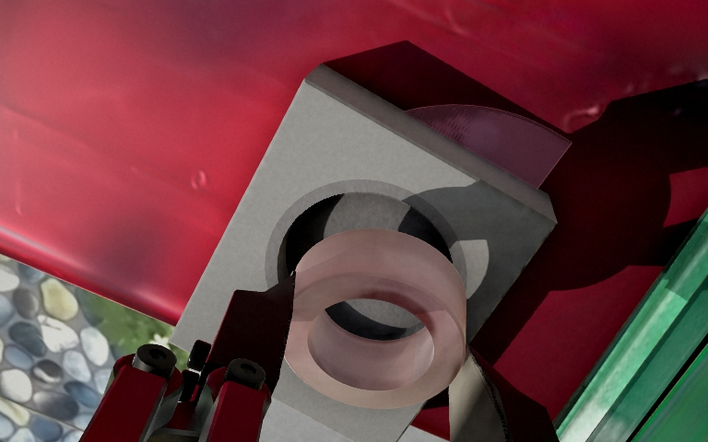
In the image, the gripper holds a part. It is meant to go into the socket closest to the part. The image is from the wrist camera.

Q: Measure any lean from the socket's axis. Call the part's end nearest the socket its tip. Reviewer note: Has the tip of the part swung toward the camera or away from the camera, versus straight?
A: The tip has swung 14° toward the camera.

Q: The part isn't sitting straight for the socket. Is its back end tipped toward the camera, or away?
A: Away

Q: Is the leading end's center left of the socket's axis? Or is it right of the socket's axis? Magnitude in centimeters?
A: right, 0.5 cm

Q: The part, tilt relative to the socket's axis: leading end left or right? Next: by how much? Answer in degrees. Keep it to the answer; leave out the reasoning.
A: left, 3°

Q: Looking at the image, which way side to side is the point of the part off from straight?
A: Left

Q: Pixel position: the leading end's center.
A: (378, 297)

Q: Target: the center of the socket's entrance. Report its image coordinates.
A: (364, 276)

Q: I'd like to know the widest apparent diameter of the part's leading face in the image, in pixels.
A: 175 px

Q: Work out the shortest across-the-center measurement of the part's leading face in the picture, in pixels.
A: 131 px

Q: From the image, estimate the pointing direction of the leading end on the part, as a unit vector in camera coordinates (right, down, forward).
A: [0.13, -0.58, 0.81]

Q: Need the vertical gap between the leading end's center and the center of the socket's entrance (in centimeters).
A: 1.1 cm

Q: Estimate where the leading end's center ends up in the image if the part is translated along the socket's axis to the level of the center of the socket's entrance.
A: (382, 277)
